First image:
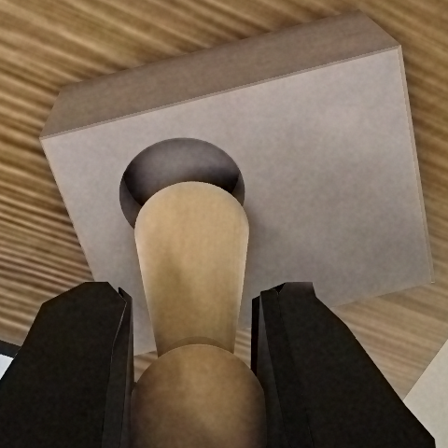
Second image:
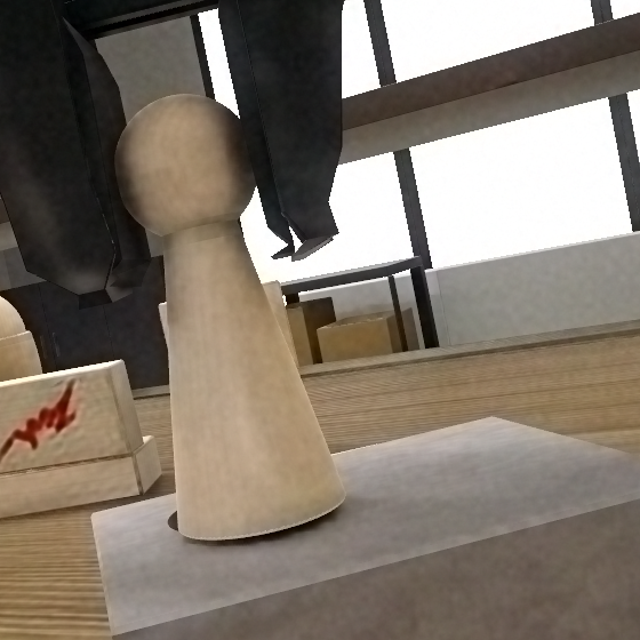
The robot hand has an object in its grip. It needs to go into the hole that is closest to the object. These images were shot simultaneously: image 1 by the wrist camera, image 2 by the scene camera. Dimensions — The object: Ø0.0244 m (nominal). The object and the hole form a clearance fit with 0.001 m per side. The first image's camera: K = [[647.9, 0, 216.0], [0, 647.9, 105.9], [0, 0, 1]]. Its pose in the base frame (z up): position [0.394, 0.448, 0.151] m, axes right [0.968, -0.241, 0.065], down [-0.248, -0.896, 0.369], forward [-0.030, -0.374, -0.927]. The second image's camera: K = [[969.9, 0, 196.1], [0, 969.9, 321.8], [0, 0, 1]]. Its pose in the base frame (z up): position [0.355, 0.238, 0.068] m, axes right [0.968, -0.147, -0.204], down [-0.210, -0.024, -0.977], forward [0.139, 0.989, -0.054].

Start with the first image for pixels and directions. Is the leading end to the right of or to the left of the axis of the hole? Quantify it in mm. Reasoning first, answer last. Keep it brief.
Leading end at [192, 231], hole at [182, 194]
Gap along the axis ≈ 0.8 mm
Pushed straight in, it lands at [191, 229]
Its miss has a component of 7.9 px to the right
Scale that way ≈ 4.71 px/mm
Offset = 7.9 / 4.71 = 1.7 mm
=> right, 1.7 mm

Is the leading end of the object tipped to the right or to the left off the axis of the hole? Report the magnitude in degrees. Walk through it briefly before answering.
Leading end at [192, 231]
50 mm back along its center line: [197, 420]
If it were straight, that would be at [202, 423]
The difference has a component of 4.6 px to the left
At about 7.03 px/mm, that's 4.6 / 7.03 = 0.7 mm
Its tail end leans asin(0.7 / 50) = 1° that way, so its leading end points to the right
=> right, 1°

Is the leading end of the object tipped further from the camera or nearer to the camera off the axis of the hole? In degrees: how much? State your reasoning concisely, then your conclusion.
If it were straight, the object would be seen about 33° from end-on
It's seen about 32° from end-on
Its tail end leans 33 - 32 = 1° nearer to the camera, so its leading end points further from the camera
=> further, 1°

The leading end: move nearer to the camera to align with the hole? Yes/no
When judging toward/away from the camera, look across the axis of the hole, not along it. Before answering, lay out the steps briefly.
The first image: leading end at [192, 231], hole at [182, 194]
The second image: leading end at [262, 512], hole at [252, 504]
Let g be the gap along the axis, d the offset away from the first image's camera, and s the offset to the right in the first image
s ≈ 1.7 mm
In the first image it looks 7.9 mm out along the axis: 0.49 g + 0.87 d - 0.01 s = 7.9
In the second image it looks -1.4 mm out along the axis: 0.97 g - 0.24 d - 0.02 s = -1.4
Solving: g = 0.7 mm, d = 8.7 mm
=> yes
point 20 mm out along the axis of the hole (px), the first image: [184, 249]
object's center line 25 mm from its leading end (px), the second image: [224, 341]
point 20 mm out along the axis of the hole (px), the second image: [225, 376]
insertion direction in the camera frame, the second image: [0.20, 0.98, 0.05]
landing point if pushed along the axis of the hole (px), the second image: [263, 517]

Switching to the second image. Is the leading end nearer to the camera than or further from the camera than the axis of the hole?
nearer

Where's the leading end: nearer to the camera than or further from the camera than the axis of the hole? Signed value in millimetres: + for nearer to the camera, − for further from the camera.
8.7

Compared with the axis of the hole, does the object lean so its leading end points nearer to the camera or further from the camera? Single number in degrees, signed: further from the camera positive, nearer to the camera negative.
-1

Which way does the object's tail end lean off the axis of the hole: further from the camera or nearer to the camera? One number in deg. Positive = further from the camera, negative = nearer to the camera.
1
